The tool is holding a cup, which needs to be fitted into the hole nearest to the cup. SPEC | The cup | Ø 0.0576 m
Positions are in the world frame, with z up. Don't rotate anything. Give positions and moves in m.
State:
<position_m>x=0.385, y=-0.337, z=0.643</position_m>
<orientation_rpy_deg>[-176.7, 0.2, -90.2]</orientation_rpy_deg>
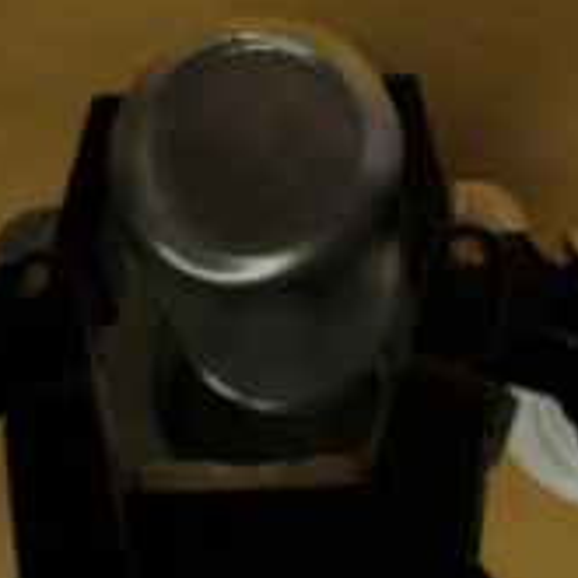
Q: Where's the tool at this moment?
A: x=0.385, y=-0.337, z=0.643
